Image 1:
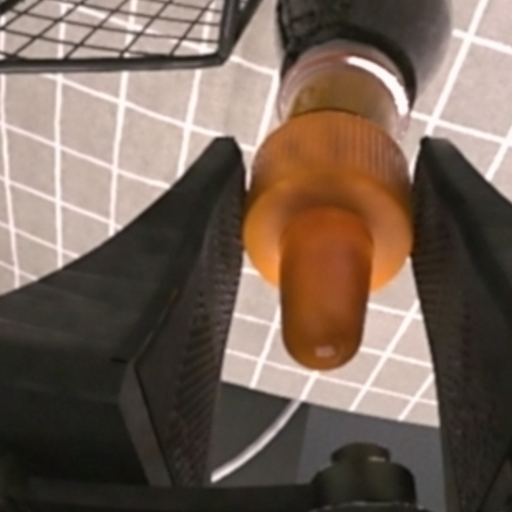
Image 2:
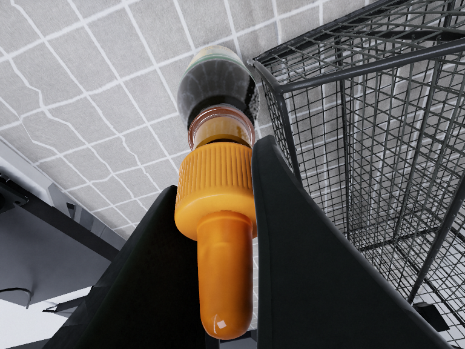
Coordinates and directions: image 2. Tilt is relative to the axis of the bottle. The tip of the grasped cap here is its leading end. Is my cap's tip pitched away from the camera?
No.
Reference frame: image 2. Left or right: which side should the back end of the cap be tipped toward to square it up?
Right
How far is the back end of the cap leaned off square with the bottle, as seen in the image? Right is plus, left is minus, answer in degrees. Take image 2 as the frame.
-2°
